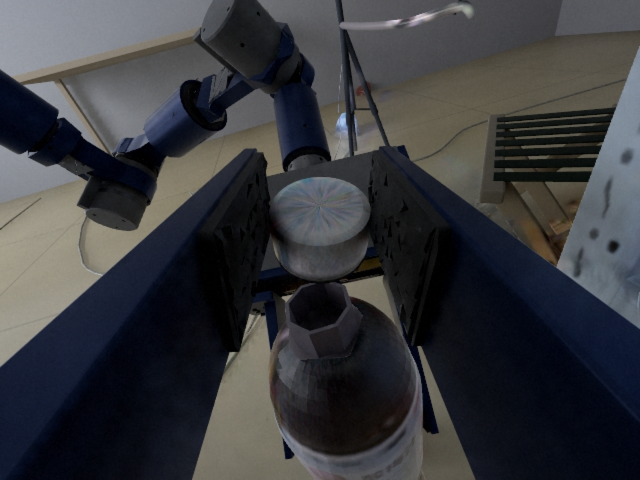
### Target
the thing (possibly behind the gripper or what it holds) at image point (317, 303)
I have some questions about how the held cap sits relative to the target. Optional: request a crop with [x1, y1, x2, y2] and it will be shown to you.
[200, 140, 450, 390]
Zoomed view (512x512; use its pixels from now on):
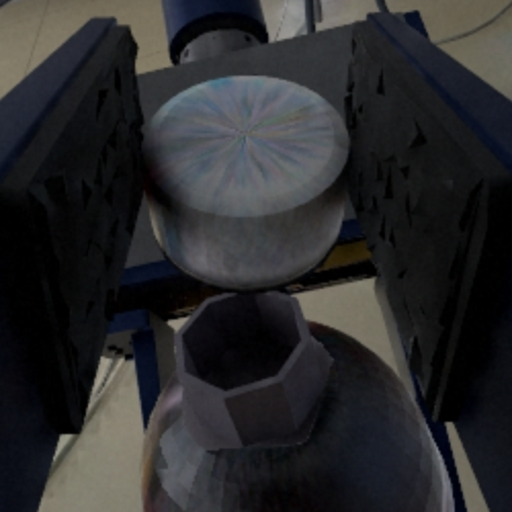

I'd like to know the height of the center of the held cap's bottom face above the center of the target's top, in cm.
2.2 cm

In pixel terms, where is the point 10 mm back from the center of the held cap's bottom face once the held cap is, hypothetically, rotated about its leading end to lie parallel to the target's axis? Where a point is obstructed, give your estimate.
[233, 166]

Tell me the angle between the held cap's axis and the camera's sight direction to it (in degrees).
40 deg

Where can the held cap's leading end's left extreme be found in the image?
[154, 234]

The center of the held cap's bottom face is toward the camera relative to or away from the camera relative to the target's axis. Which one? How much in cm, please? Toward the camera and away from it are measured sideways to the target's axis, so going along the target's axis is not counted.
away, 0.5 cm

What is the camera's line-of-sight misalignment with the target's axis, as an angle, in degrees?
43 deg

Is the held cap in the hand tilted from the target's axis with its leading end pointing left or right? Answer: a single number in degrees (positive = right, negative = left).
-8

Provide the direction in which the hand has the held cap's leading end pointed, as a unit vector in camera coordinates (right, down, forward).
[0.03, 0.66, 0.75]

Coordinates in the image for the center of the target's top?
[239, 335]

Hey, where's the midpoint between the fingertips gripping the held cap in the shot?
[243, 104]

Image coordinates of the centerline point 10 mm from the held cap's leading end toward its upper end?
[245, 173]

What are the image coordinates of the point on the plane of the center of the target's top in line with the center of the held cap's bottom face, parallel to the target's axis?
[272, 303]

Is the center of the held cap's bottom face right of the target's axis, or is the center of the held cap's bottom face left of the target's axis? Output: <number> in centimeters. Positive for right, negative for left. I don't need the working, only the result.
0.8

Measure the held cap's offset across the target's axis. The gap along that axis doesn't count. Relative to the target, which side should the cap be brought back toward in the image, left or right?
Left

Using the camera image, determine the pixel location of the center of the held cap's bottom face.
[247, 214]

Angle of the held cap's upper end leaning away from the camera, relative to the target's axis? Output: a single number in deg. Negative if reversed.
-15

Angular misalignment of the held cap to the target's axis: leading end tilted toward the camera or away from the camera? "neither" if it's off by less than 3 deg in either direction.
away

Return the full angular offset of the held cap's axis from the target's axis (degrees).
17 deg
